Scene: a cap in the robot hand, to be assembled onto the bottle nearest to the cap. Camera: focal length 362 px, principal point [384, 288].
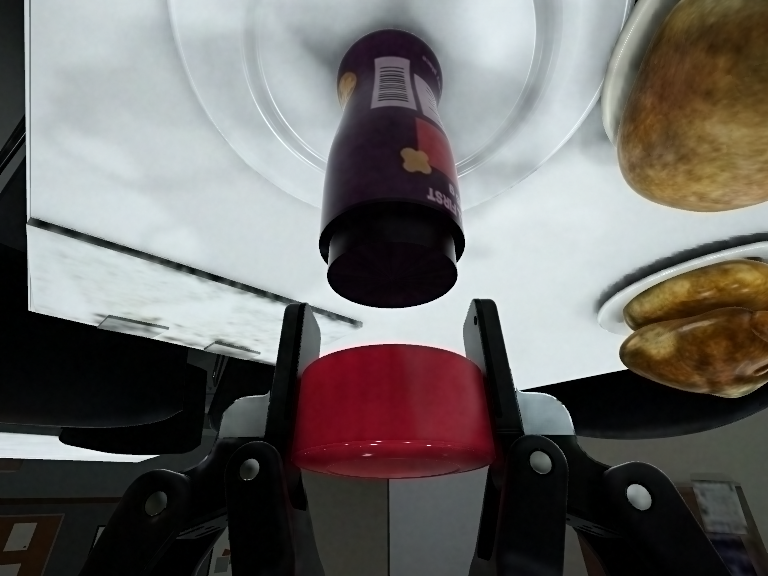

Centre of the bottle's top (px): [392, 280]
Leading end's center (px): [391, 381]
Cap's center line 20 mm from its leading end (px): [392, 459]
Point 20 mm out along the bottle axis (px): [392, 338]
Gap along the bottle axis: 33.0 mm
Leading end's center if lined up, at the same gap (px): [393, 381]
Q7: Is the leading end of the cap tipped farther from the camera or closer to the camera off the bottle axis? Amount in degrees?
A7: Farther, 5°
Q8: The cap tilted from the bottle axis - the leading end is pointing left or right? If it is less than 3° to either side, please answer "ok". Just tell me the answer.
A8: ok
